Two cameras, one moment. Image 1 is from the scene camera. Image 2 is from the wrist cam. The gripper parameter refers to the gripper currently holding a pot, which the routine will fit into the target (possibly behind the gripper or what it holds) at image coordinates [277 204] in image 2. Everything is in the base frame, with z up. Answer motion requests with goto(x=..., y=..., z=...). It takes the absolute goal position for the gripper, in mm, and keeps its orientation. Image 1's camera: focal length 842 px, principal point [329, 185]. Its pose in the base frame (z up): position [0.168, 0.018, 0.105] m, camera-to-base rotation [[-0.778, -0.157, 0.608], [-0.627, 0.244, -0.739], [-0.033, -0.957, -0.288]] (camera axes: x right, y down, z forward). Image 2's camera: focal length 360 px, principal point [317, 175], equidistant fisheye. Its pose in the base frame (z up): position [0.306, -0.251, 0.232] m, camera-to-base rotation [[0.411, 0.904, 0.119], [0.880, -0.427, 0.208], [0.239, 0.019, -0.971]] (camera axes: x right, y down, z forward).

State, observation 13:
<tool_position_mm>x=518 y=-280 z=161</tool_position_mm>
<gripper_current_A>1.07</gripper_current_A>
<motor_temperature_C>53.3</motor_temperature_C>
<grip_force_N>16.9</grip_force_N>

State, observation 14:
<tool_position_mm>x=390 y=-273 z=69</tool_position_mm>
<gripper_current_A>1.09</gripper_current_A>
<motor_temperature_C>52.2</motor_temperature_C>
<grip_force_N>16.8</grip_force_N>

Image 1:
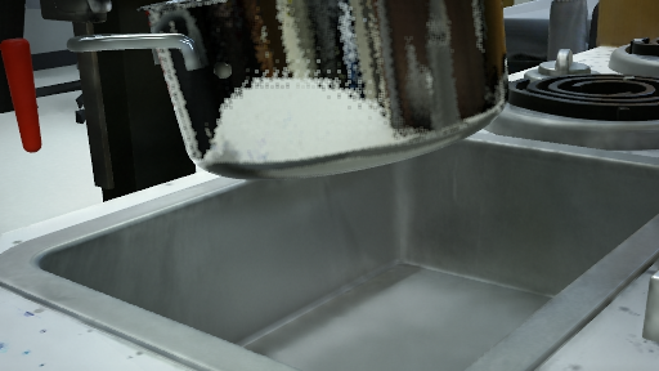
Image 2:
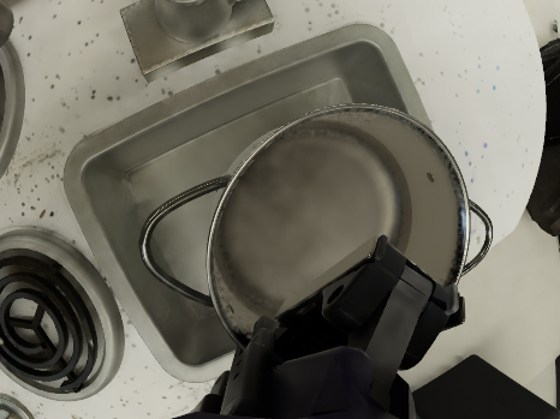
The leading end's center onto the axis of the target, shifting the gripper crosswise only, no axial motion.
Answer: goto(x=375, y=-284, z=69)
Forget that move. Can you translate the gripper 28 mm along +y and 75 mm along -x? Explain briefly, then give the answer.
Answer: Now at x=390 y=-273 z=69
Move by x=-75 y=28 z=0
x: 390 - 75 = 315
y: -273 + 28 = -245
z: 69 + 0 = 69
Answer: goto(x=315, y=-245, z=69)
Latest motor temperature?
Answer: 52.2 C
